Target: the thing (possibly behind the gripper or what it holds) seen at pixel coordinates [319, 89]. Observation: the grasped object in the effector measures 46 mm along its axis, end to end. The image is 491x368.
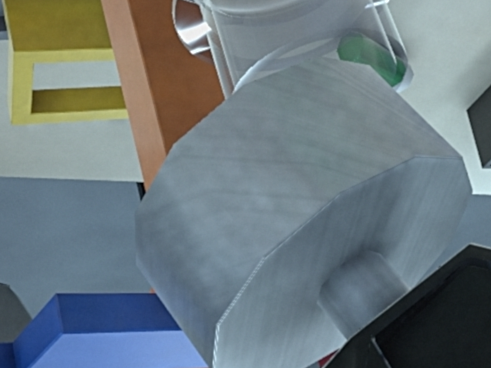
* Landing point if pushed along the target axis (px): (244, 113)
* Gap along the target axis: 10.4 mm
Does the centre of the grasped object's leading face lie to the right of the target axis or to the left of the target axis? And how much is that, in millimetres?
Left, 10.5 mm
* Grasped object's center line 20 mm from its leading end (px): (358, 290)
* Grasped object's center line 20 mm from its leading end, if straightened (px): (307, 321)
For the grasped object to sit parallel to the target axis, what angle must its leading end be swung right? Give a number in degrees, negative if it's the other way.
21
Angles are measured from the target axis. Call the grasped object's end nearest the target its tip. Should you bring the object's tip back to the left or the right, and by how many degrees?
The right, 21°
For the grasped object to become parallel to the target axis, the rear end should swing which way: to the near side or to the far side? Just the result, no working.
Far side
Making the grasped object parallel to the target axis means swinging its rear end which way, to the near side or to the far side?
Far side
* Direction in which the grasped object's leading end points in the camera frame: [-0.58, -0.69, 0.44]
